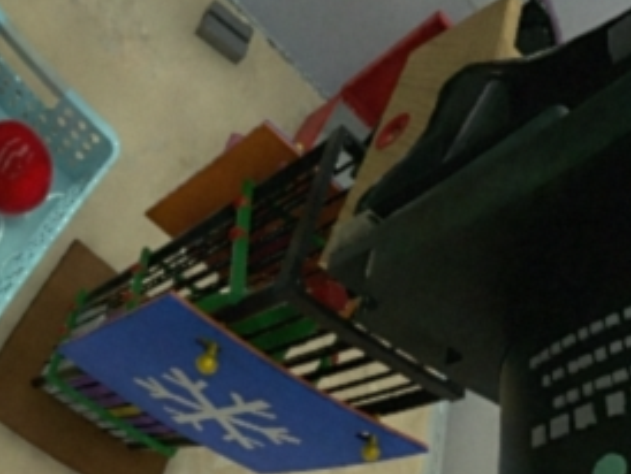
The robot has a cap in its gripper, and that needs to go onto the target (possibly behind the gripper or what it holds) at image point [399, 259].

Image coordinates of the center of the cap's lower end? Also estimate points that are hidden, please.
(468, 223)

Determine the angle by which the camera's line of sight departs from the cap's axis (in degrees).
52 deg

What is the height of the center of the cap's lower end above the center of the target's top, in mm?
37.7 mm

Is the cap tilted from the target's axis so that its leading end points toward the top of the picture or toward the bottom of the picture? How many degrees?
up, 7 deg

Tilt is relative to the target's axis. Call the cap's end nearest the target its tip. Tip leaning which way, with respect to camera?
Away from the camera.
